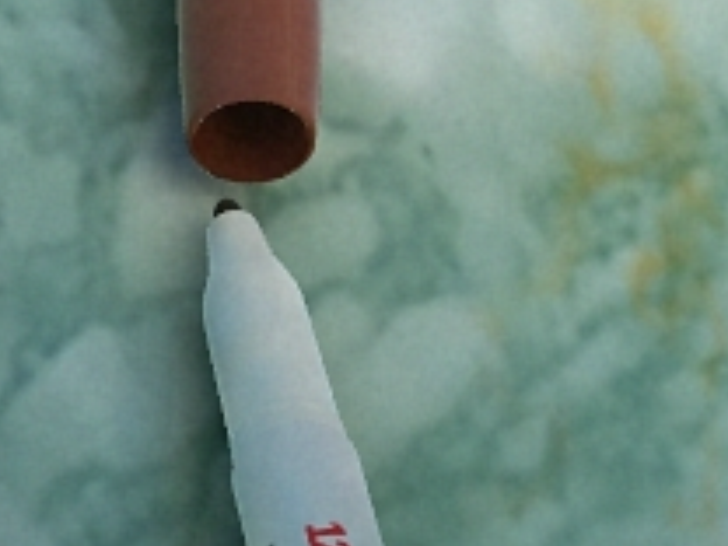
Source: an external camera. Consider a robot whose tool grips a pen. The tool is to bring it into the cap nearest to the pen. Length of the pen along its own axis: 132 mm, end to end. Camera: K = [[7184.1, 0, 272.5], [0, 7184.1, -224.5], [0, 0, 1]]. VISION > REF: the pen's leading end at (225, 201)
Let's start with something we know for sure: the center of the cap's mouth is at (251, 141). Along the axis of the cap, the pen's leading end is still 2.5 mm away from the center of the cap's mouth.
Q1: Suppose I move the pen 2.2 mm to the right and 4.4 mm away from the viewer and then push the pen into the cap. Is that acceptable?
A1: Not yet. That move goes the wrong way. Swing the pen's back end 9.0 degrees to the left and 7.7 degrees away from the viewer, pivoting on its leading end. Move the pen 2.2 mm to the right and 4.4 mm toward the viewer. Then slide it straight in.
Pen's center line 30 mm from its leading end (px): (288, 446)
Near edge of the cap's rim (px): (251, 101)
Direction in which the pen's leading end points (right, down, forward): [-0.17, -0.58, 0.79]
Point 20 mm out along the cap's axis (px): (254, 327)
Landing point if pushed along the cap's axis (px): (224, 178)
